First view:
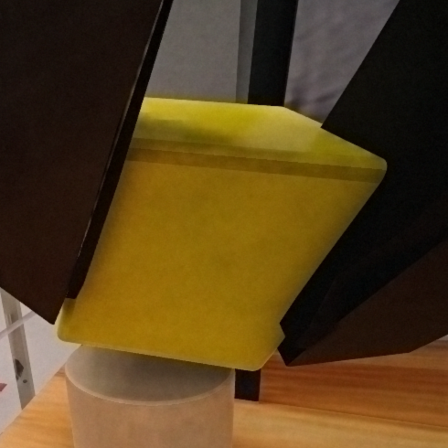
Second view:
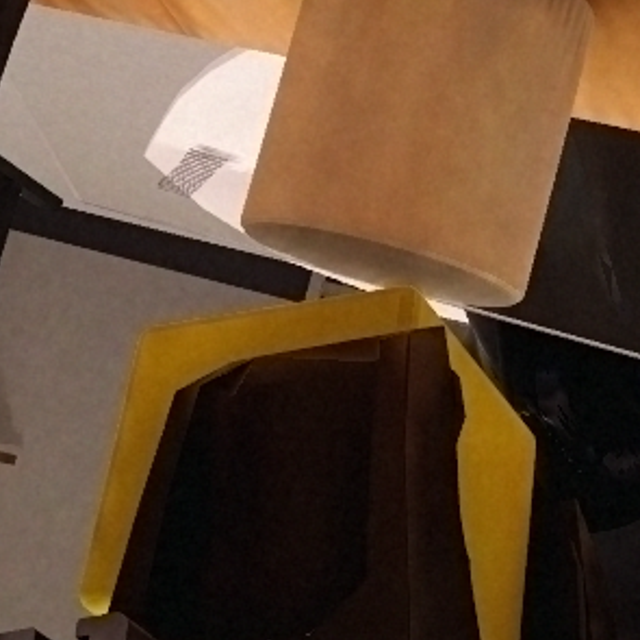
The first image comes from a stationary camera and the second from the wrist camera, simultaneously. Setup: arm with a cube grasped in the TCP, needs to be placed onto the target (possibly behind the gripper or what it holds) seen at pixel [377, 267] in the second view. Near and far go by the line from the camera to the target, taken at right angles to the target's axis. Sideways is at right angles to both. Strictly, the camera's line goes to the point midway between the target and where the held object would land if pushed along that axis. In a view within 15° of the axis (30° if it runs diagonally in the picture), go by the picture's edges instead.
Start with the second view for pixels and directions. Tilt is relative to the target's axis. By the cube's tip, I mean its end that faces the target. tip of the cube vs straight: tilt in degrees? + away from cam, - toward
+24.8°
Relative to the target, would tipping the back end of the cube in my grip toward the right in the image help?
No
